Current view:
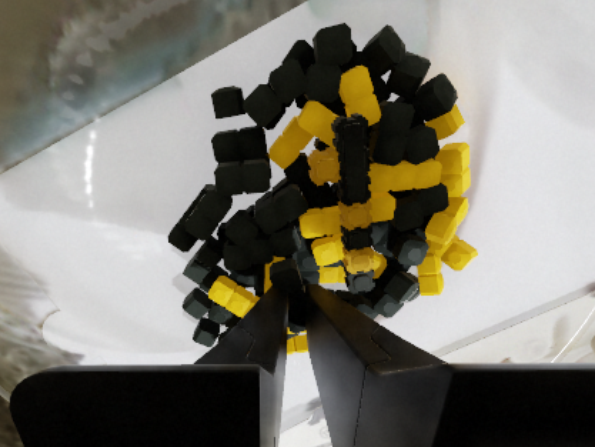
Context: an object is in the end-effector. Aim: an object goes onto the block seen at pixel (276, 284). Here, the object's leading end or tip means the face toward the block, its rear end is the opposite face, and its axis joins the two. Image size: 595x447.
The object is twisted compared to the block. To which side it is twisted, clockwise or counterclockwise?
Counterclockwise
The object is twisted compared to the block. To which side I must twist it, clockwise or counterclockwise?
Clockwise
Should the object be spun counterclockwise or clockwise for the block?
Clockwise
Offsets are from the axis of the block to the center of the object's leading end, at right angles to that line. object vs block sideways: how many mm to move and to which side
5 mm, left
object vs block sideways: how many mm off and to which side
5 mm, right
